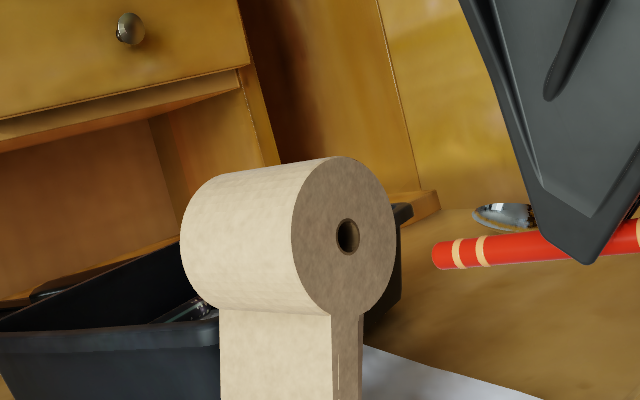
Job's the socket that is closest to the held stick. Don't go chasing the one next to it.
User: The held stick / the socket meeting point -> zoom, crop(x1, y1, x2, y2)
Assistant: crop(260, 70, 590, 400)
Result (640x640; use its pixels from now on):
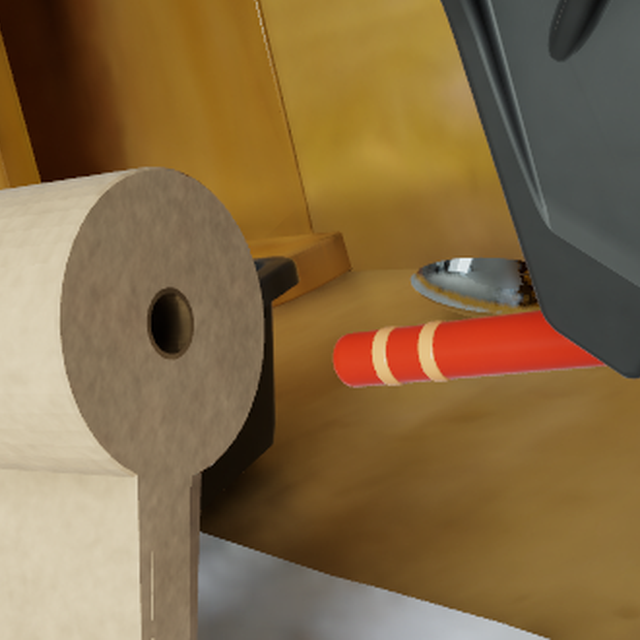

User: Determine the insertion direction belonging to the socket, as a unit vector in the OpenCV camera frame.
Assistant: [-0.73, 0.07, 0.68]

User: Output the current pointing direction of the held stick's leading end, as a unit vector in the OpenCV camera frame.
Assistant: [-0.71, 0.14, 0.69]

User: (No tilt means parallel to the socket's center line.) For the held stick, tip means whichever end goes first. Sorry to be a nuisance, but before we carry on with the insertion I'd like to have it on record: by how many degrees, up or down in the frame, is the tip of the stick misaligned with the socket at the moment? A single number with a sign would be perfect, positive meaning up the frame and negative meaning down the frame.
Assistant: -4°

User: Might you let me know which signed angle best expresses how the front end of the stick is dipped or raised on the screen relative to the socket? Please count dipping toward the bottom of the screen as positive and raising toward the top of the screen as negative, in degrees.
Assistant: +4°

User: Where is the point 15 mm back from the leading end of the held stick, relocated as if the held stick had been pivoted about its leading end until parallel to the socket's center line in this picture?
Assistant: [445, 359]

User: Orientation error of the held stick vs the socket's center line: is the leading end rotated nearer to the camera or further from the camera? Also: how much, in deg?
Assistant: further, 1°

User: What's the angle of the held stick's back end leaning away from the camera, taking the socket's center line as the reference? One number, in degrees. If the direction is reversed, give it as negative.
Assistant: -1

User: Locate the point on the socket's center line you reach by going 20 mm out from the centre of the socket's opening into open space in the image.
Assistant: [281, 318]

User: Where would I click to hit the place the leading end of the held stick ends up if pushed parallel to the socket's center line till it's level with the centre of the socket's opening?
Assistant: [184, 363]

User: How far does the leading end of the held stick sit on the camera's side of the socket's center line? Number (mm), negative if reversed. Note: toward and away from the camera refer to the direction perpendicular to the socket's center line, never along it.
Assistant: -2.7

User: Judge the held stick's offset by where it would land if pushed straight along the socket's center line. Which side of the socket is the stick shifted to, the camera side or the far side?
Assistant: The far side, 2.7 mm.

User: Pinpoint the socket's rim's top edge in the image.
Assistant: [169, 292]

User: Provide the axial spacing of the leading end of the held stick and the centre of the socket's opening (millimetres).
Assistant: 28.0 mm

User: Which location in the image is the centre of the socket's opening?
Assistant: [170, 323]

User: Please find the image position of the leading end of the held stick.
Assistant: [344, 360]

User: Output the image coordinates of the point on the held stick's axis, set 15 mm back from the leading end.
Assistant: [443, 350]

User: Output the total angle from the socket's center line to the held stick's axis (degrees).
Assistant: 4°
